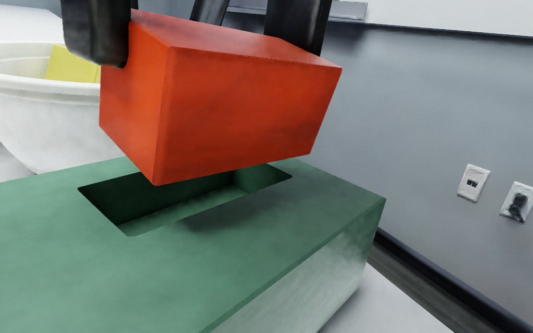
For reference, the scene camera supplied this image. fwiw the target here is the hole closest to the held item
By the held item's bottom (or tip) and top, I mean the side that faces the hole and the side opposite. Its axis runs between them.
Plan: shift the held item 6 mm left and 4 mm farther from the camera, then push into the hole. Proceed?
Not yet. Swing the held item's top 9.7° left and 7.0° farther from the camera, pivoting on its bottom. Then make that move, and guide it straight in.
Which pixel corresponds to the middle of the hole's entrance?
(197, 181)
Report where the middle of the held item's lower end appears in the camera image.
(219, 143)
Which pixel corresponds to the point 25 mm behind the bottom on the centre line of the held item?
(241, 59)
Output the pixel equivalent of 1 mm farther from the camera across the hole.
1.4
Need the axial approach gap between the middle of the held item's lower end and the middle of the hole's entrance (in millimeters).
16 mm
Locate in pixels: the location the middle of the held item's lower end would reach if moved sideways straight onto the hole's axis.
(199, 136)
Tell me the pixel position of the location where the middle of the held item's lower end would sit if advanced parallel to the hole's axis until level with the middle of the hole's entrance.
(217, 188)
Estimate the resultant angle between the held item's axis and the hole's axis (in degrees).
11.9°
